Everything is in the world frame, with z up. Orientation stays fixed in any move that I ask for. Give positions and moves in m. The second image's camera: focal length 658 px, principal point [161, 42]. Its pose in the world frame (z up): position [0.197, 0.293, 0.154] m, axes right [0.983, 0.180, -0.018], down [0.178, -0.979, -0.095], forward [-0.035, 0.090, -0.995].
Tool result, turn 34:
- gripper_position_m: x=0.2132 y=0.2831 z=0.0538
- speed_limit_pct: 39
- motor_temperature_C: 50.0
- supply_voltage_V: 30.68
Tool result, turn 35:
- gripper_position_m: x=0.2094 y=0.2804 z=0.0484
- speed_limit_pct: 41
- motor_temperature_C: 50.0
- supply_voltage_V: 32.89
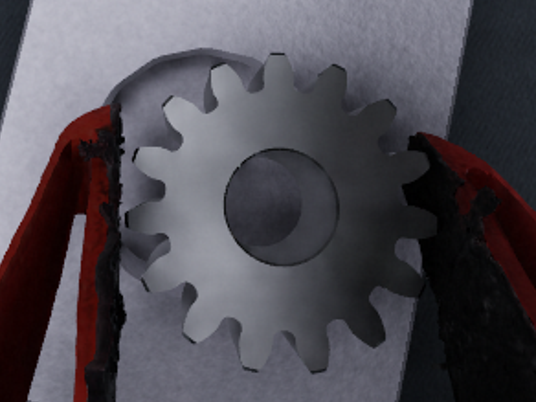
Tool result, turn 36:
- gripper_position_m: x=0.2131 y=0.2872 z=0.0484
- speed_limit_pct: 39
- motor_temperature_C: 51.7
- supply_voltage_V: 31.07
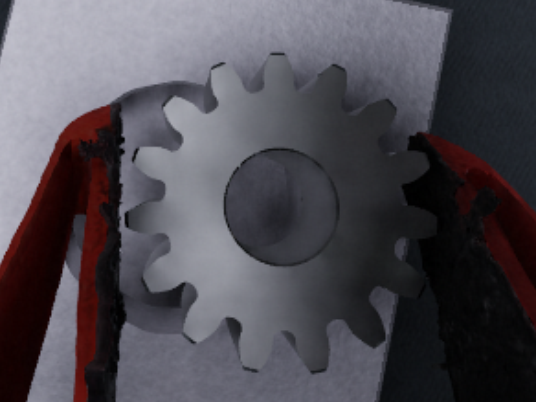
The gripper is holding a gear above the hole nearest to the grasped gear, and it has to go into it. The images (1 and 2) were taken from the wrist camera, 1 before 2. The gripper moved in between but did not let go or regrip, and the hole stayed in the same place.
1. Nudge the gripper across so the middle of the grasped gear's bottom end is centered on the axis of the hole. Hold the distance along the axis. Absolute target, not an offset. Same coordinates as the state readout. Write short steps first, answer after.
Now at x=0.2131 y=0.2872 z=0.0484
Move by x=-0.0133 y=-0.0041 z=0.0000
x: 0.2131 - 0.0133 = 0.1998
y: 0.2872 - 0.0041 = 0.2831
z: 0.0484 + 0.0000 = 0.0484
Answer: x=0.1998 y=0.2831 z=0.0484
